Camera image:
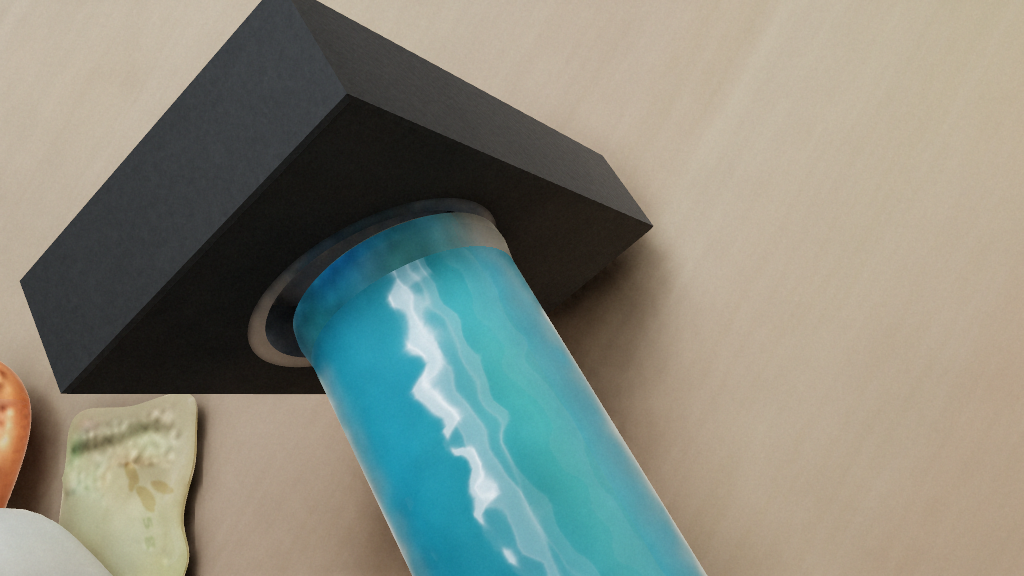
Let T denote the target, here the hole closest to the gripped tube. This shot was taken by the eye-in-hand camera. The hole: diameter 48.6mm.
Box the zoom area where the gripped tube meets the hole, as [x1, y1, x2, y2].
[70, 6, 640, 576]
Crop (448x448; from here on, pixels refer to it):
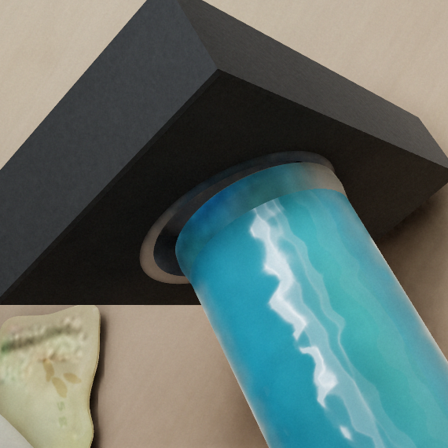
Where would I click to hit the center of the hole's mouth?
(242, 222)
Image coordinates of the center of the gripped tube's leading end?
(257, 216)
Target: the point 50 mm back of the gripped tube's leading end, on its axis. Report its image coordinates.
(348, 383)
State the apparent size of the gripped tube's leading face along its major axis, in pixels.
178 px
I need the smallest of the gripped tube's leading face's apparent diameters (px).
82 px
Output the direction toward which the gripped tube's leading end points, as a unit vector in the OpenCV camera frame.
[-0.48, -0.78, 0.40]
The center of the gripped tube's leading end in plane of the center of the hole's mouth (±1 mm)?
yes
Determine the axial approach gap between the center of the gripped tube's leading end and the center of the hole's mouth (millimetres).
0.8 mm
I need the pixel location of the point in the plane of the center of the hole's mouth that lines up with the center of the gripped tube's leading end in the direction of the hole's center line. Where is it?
(256, 214)
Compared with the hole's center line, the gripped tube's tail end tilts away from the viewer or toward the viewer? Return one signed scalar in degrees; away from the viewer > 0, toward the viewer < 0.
-1
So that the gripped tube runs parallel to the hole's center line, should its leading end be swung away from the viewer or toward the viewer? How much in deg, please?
toward, 1 degree
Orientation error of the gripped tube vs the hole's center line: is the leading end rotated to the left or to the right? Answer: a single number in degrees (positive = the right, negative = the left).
1
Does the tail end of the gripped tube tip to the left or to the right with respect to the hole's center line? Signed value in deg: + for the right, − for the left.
-1
